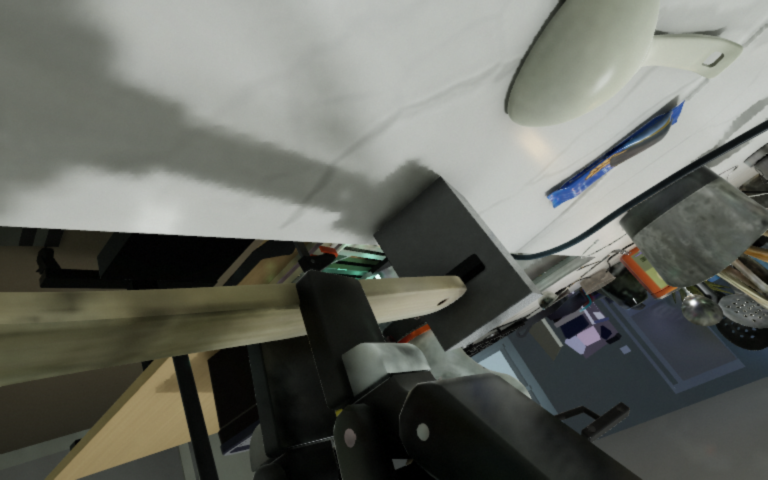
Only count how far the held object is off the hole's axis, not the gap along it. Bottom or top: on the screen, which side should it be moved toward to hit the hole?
top
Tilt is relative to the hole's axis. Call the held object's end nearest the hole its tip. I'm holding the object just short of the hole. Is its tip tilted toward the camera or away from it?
Toward the camera.
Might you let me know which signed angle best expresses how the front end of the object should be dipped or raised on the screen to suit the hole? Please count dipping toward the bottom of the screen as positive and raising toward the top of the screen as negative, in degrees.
+4°
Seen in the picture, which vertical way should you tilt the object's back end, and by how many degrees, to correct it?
Up, 4°
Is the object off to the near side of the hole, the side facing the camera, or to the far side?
far
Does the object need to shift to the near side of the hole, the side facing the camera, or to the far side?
near
